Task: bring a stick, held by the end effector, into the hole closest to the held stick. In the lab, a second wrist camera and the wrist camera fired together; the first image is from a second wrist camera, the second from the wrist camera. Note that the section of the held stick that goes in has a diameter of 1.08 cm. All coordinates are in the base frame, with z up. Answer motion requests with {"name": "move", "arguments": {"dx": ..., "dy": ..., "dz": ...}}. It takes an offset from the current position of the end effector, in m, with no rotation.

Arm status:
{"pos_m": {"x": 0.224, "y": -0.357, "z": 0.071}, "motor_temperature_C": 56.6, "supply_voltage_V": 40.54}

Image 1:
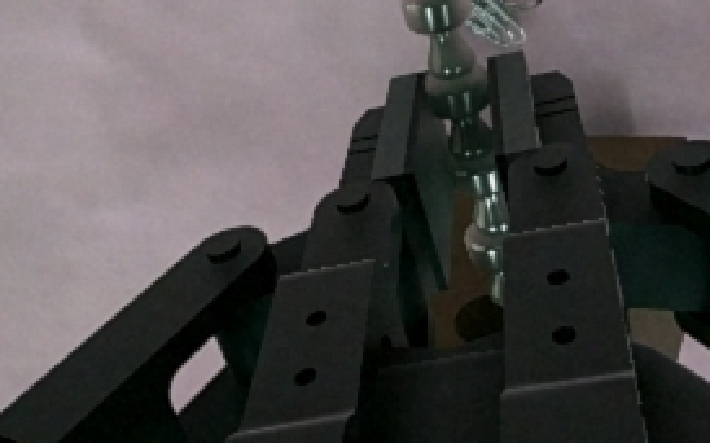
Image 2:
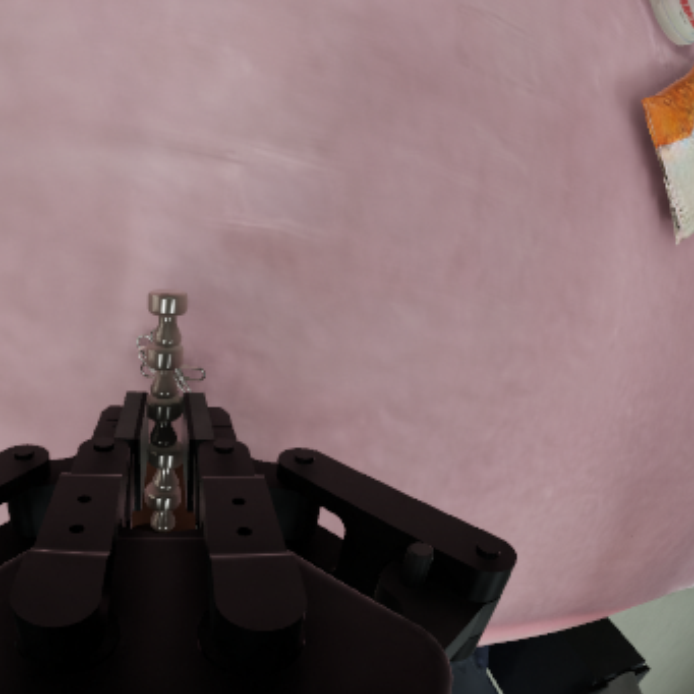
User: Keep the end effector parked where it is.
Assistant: {"name": "move", "arguments": {"dx": 0.000, "dy": 0.000, "dz": 0.000}}
